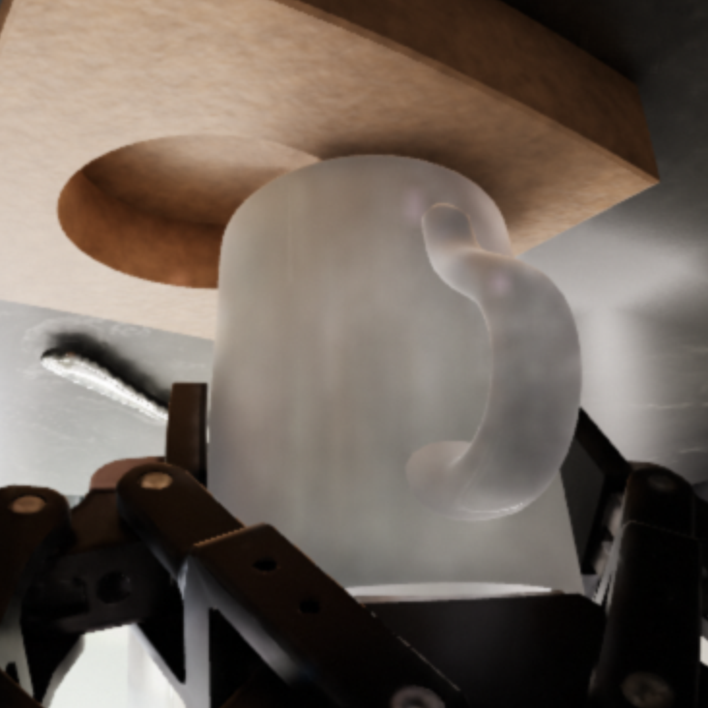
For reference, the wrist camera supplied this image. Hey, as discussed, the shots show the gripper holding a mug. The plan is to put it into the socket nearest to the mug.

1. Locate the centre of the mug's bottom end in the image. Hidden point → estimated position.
[364, 245]
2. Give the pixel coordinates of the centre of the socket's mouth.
[212, 224]
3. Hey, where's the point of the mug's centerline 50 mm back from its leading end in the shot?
[380, 451]
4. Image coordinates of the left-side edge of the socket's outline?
[61, 228]
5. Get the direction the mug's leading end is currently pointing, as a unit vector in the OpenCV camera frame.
[-0.01, -0.93, 0.37]
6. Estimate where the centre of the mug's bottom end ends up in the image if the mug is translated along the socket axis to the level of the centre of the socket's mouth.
[363, 227]
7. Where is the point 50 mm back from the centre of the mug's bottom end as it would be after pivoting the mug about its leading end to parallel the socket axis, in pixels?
[369, 461]
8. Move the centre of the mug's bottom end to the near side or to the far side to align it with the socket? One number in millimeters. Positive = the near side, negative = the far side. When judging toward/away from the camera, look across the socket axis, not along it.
1.0
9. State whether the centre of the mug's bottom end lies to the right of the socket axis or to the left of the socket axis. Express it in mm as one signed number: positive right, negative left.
34.2
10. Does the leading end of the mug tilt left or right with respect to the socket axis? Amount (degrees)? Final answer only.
left, 1.6°
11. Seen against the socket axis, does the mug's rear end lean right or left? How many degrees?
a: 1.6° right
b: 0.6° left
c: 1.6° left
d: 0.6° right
a
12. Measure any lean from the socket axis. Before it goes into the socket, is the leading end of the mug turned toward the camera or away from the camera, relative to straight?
away
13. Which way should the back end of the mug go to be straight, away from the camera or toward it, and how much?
Away from the camera, 8.3 degrees.
